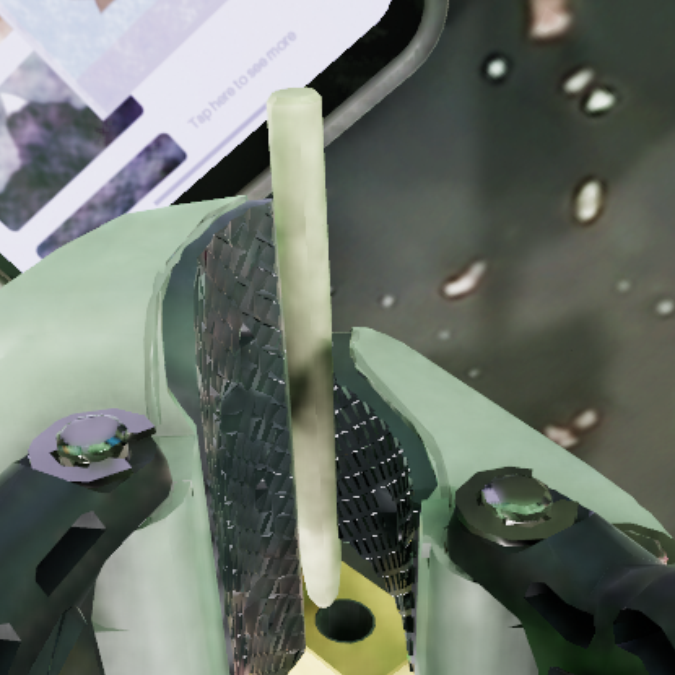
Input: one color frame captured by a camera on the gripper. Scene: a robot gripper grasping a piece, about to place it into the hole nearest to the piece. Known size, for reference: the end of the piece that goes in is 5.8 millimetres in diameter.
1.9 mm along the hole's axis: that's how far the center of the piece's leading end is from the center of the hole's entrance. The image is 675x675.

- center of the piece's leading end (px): (323, 602)
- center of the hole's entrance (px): (345, 620)
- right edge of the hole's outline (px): (373, 622)
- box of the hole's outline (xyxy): [317, 600, 372, 641]
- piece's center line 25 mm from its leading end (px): (314, 458)
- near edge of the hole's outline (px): (344, 641)
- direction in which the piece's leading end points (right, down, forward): [0.06, 0.86, 0.51]
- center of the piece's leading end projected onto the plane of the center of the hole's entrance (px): (323, 612)
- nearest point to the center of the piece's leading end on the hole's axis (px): (345, 611)
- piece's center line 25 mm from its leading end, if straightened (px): (330, 463)

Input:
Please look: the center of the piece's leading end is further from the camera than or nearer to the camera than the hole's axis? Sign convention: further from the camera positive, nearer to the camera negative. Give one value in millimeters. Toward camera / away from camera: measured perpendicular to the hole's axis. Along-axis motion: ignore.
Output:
1.3

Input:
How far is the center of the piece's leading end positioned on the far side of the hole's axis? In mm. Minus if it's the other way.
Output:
1.3

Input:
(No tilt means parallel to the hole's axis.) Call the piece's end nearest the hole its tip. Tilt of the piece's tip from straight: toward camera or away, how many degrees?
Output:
Toward, 2°

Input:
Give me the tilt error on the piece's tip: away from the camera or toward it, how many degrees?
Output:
Toward the camera, 2°

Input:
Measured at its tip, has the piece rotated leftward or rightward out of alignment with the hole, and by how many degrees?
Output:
Rightward, 5°

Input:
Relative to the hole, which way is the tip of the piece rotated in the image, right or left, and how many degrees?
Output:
Right, 5 degrees
